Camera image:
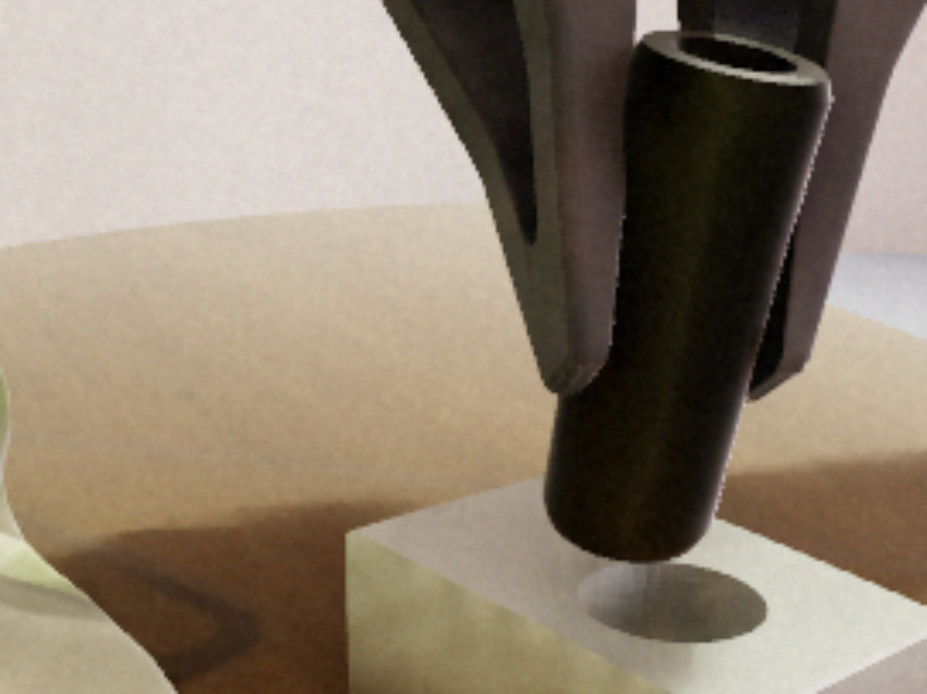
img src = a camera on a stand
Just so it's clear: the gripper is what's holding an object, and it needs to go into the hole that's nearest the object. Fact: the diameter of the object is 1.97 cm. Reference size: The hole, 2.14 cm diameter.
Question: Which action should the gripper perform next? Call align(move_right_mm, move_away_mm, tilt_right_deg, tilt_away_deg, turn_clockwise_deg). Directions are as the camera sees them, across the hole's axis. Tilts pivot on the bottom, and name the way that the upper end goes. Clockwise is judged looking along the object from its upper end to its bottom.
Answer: align(6.3, -7.4, -5, 12, 0)
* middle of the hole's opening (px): (673, 599)
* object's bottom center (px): (625, 516)
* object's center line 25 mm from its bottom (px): (668, 321)
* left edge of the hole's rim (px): (577, 591)
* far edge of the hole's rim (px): (675, 562)
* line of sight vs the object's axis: 57 deg
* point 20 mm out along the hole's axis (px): (694, 429)
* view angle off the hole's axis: 65 deg
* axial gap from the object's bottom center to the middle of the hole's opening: 6.6 mm
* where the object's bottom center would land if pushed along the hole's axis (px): (620, 568)
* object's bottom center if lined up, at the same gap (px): (679, 545)
